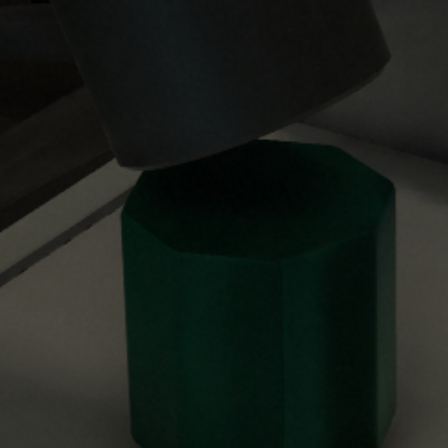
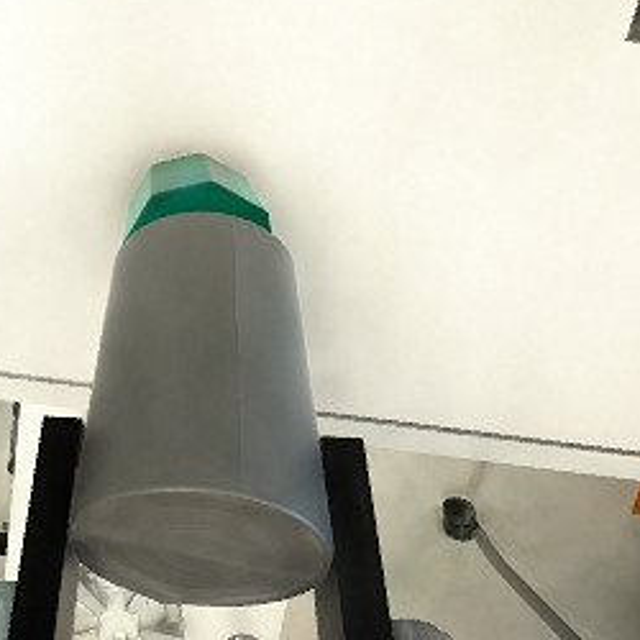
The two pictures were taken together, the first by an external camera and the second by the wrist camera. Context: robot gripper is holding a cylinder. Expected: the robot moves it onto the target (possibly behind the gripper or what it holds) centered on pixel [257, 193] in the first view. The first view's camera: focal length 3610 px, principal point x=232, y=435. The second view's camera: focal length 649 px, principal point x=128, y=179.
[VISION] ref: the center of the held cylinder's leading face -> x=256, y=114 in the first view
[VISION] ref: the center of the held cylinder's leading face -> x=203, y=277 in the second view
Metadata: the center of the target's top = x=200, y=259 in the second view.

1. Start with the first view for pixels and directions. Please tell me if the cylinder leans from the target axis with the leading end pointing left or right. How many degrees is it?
20° right
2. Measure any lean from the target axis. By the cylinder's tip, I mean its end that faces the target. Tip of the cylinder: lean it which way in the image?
Left
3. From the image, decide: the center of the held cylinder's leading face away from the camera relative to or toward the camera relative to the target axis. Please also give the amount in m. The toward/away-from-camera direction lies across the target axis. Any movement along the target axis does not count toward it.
0.0001 m away
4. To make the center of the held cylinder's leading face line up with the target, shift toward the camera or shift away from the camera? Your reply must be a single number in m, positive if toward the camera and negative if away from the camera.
+0.0001
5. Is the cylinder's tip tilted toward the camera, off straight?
Yes.
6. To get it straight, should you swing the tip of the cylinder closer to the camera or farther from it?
farther
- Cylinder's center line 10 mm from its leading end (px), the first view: x=231, y=51
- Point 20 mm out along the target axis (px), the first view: x=254, y=71
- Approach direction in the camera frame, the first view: [0.03, 0.86, 0.52]
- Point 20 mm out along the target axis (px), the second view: x=206, y=289
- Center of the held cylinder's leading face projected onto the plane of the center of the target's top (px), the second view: x=199, y=258
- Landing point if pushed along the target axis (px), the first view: x=258, y=193
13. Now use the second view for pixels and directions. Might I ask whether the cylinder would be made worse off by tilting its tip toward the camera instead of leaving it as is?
Yes
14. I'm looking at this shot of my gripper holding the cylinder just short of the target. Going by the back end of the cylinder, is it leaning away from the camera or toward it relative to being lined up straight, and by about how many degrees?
Away from the camera, 24°
